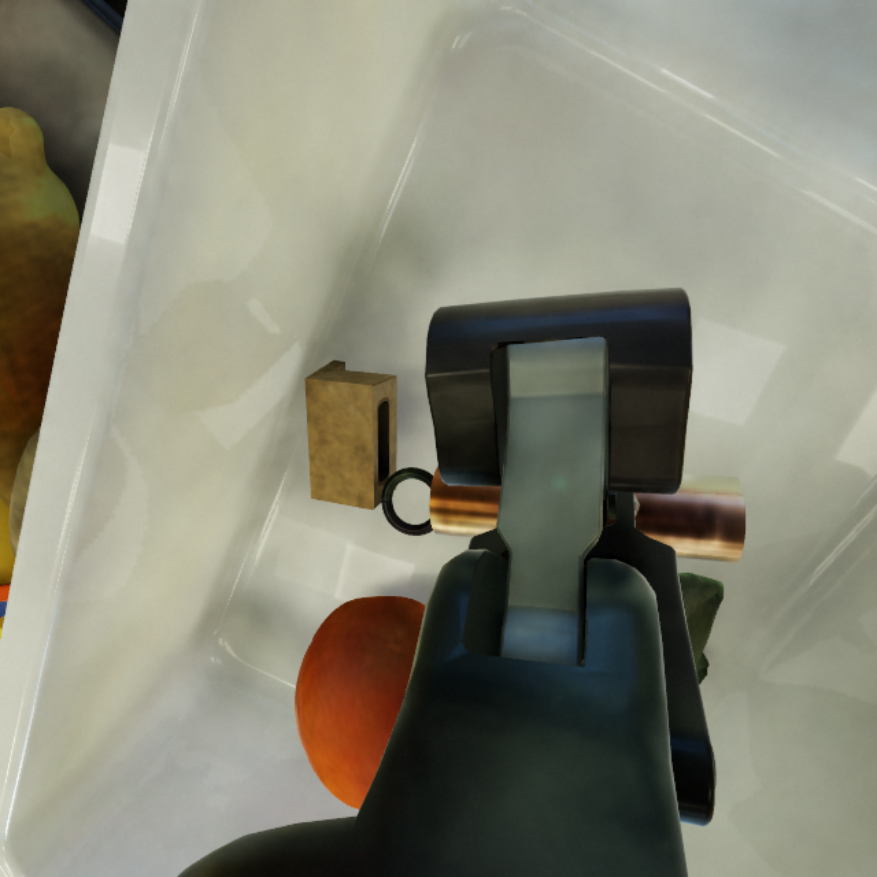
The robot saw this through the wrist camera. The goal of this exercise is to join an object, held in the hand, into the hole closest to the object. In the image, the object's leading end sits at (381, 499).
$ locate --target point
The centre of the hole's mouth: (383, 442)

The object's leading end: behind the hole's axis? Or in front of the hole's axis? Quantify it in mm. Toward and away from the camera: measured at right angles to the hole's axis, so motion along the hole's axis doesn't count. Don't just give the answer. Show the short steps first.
Leading end at (381, 499), hole at (383, 442)
Gap along the axis ≈ 0.9 mm
Pushed straight in, it lands at (379, 498)
Its miss has a component of 5.0 px away from the viewer
Scale that way ≈ 1.16 px/mm
Offset = 5.0 / 1.16 = 4.3 mm
=> 4.3 mm behind

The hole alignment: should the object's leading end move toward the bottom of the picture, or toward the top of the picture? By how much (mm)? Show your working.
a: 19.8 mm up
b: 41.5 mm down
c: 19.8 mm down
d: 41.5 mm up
Leading end at (381, 499), hole at (383, 442)
Gap along the axis ≈ 0.9 mm
Pushed straight in, it lands at (379, 498)
Its miss has a component of 56.9 px toward the bottom of the picture
Scale that way ≈ 2.87 px/mm
Offset = 56.9 / 2.87 = 19.8 mm
=> a

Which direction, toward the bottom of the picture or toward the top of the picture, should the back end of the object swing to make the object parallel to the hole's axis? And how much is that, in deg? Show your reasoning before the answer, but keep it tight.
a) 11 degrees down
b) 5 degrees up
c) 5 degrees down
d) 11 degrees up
Leading end at (381, 499)
50 mm back along its center line: (523, 510)
If it were straight, that would be at (522, 524)
The difference has a component of 14.6 px toward the top of the picture
At about 3.13 px/mm, that's 14.6 / 3.13 = 4.7 mm
Its back end leans asin(4.7 / 50) = 5° that way, so its leading end points toward the bottom of the picture
=> c

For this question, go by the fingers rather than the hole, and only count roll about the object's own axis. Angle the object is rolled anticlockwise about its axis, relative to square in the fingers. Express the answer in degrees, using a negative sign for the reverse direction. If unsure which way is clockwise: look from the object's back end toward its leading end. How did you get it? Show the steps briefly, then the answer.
Across its leading end, its midline runs from (381, 483) to (381, 514)
Square in the fingers, that would run from (379, 484) to (383, 513)
So it's rolled about 14° clockwise
=> -14

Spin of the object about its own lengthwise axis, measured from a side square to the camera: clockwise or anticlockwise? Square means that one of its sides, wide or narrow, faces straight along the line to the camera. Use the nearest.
Anticlockwise

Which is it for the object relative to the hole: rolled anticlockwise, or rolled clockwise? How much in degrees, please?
11 degrees clockwise

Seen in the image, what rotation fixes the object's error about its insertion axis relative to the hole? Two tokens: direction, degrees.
anticlockwise 11
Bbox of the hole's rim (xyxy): [377, 401, 389, 482]
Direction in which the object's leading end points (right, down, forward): [-0.95, -0.03, 0.31]
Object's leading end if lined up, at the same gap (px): (385, 442)
